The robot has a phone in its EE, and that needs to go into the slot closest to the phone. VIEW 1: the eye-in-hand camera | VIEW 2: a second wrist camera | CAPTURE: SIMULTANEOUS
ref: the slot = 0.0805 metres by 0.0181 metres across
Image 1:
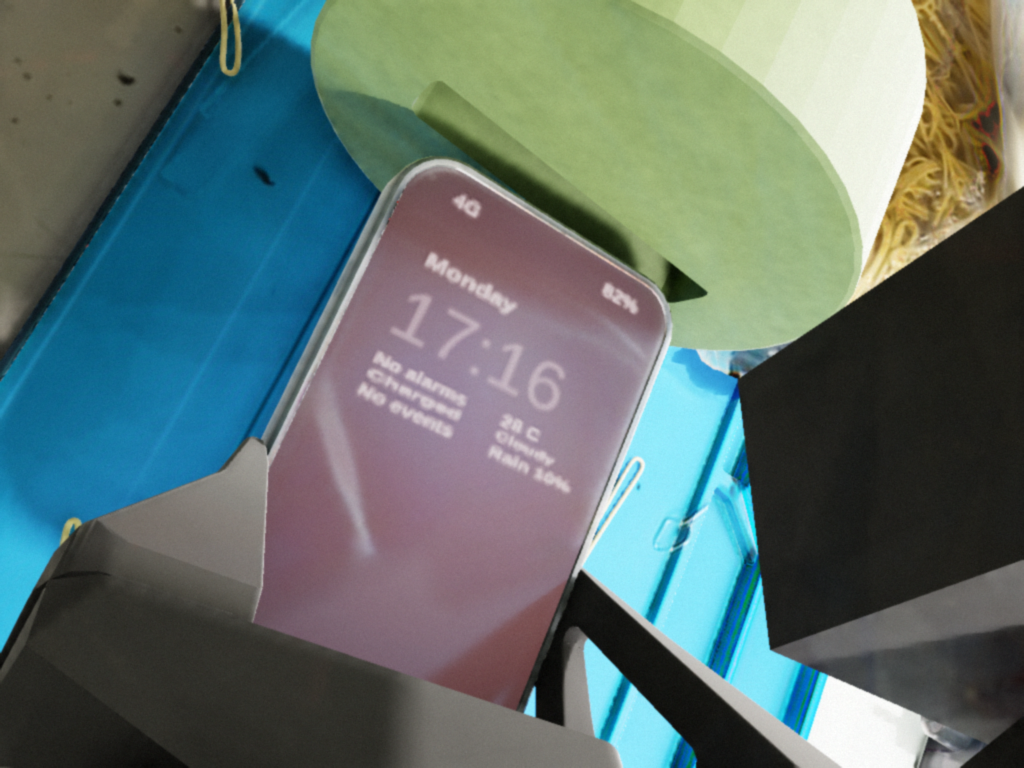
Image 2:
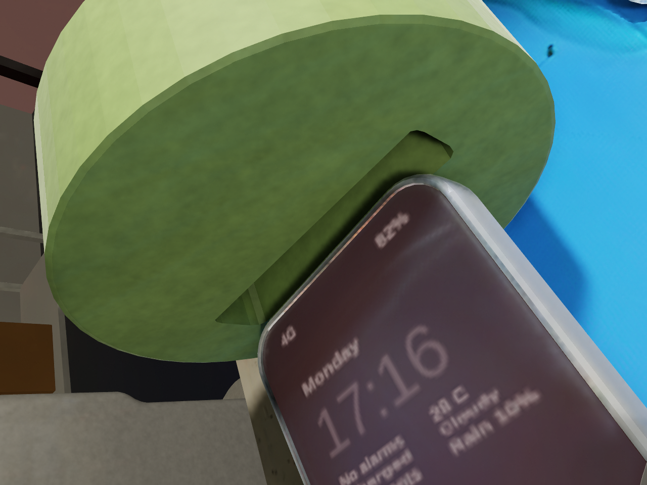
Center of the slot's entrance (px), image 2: (323, 245)
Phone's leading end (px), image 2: (337, 260)
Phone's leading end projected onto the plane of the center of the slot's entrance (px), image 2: (331, 245)

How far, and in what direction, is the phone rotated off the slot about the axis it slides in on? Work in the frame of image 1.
1.9 degrees counterclockwise
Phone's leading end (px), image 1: (553, 226)
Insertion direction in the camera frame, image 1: [0.43, -0.87, 0.26]
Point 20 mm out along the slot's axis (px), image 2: (351, 310)
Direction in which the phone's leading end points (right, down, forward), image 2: [-0.41, -0.75, 0.52]
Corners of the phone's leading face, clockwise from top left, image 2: (400, 170), (431, 180), (289, 328), (256, 328)
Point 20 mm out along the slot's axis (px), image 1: (528, 277)
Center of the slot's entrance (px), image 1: (565, 205)

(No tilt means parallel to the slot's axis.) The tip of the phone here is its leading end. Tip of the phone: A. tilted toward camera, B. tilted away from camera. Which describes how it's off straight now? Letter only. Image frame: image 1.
A

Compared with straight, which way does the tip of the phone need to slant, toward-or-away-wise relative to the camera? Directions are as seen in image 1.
Away from the camera
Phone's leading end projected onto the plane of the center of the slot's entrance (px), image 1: (562, 209)
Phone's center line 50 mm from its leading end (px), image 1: (466, 424)

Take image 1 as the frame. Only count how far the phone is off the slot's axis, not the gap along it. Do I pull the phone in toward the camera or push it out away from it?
Pull it in toward the camera, 2.2 mm.

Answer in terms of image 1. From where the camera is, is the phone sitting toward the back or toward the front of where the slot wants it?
back
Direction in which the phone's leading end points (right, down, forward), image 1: [0.39, -0.90, 0.18]

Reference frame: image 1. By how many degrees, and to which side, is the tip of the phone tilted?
3.2° to the left

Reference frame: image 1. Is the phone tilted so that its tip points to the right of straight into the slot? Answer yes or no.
no

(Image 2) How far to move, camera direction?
1.4 mm toward the camera.
